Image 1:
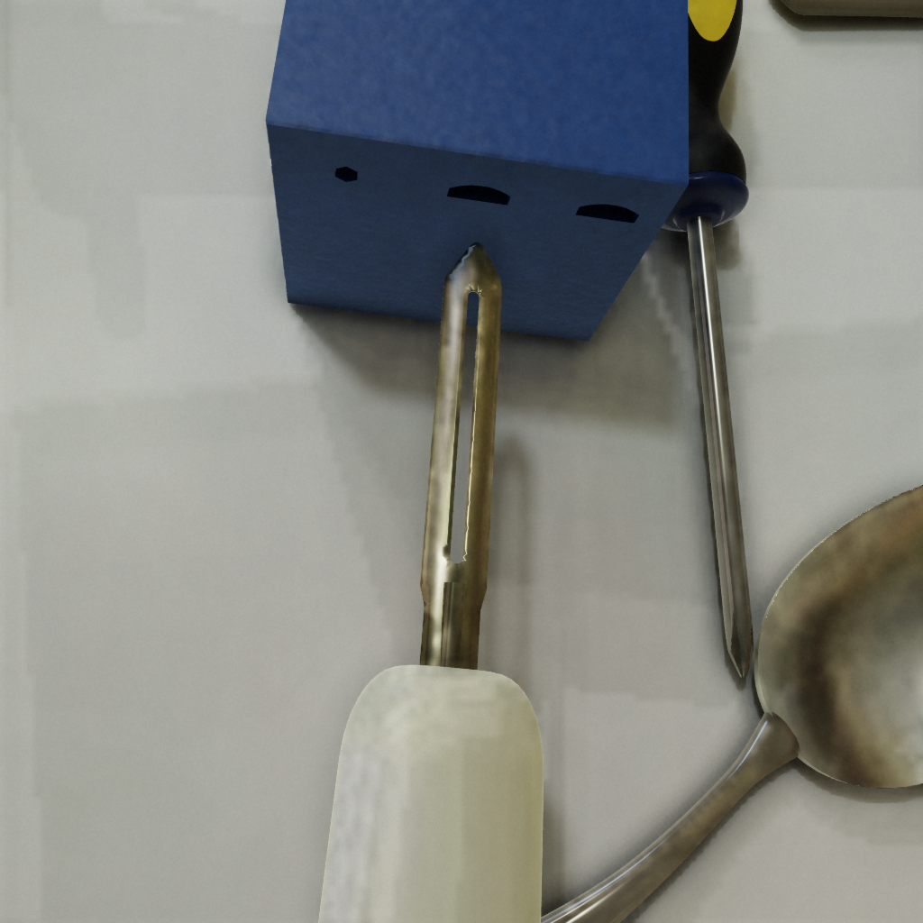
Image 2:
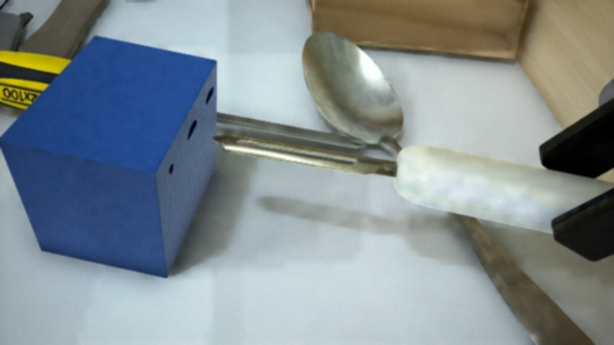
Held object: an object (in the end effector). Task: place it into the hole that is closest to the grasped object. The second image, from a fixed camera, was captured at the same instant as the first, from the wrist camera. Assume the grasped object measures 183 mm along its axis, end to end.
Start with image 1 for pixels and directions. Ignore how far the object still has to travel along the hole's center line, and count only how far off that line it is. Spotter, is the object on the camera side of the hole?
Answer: No
